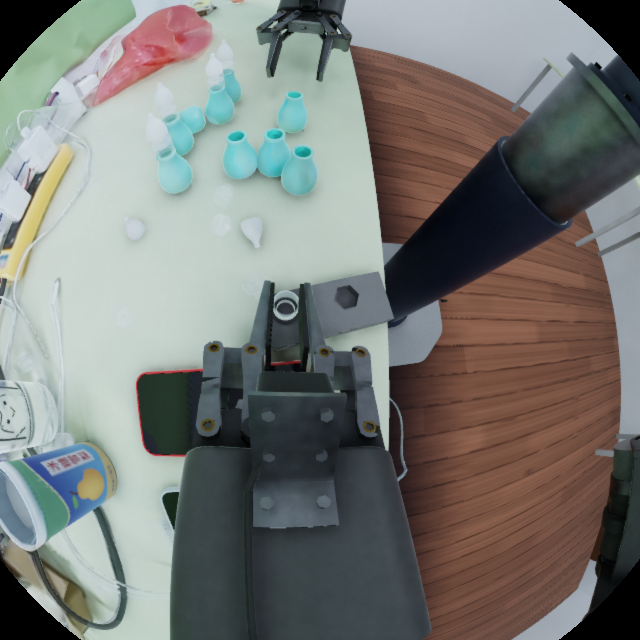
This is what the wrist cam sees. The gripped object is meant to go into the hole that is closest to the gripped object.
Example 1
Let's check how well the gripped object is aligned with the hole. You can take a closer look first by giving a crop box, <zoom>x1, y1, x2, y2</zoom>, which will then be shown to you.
<zoom>230, 270, 330, 370</zoom>
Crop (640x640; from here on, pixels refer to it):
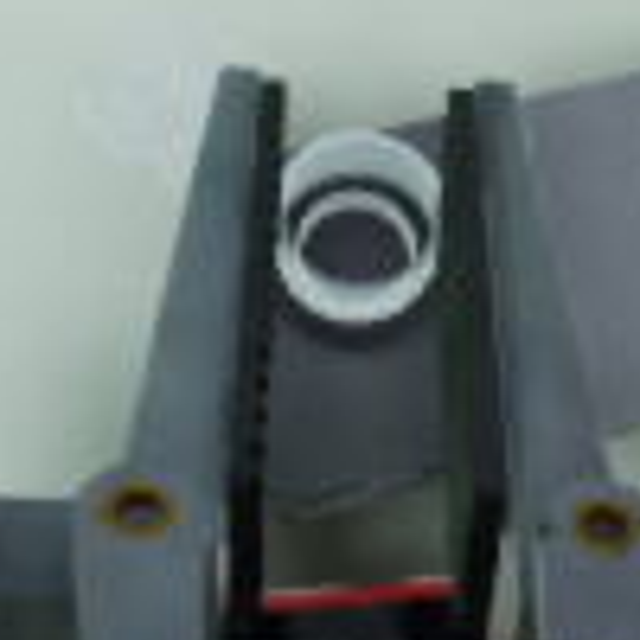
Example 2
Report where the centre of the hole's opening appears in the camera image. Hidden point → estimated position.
[355, 264]
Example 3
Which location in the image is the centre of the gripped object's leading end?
[354, 261]
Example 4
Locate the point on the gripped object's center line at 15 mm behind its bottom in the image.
[358, 220]
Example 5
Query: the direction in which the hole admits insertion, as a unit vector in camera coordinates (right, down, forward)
[-0.14, 0.20, 0.97]
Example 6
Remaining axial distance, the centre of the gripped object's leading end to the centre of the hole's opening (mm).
Hard to tell when looking along the axis: roughly 0 to 6 mm. A side view would settle it.
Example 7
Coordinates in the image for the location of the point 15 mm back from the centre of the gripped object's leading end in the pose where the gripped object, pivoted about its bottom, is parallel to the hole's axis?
[356, 231]
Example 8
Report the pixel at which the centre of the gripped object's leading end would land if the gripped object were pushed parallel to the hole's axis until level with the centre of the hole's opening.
[353, 266]
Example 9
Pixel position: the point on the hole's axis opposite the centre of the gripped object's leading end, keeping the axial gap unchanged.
[355, 260]
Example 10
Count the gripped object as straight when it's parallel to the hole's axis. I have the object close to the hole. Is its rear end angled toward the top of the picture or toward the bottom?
Top
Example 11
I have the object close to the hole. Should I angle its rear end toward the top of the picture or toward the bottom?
Bottom
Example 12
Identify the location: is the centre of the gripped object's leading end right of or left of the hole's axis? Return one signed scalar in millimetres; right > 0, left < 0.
-0.2
